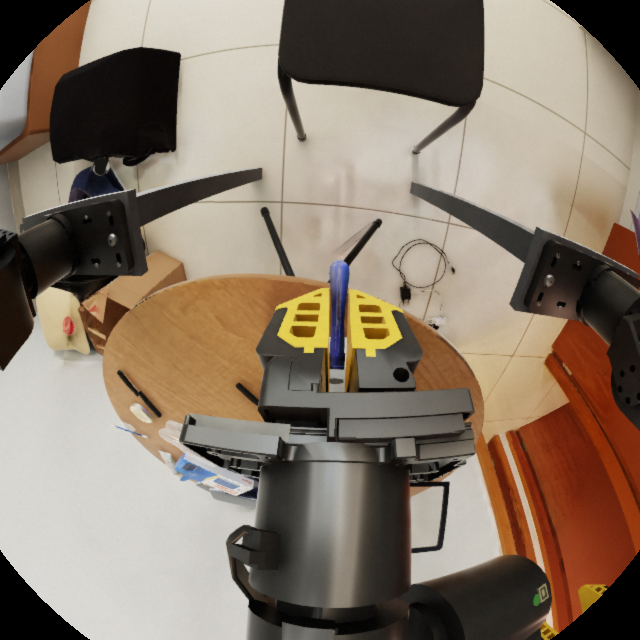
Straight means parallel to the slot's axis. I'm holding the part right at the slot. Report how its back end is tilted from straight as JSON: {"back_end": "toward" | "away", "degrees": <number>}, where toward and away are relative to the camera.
{"back_end": "toward", "degrees": 2}
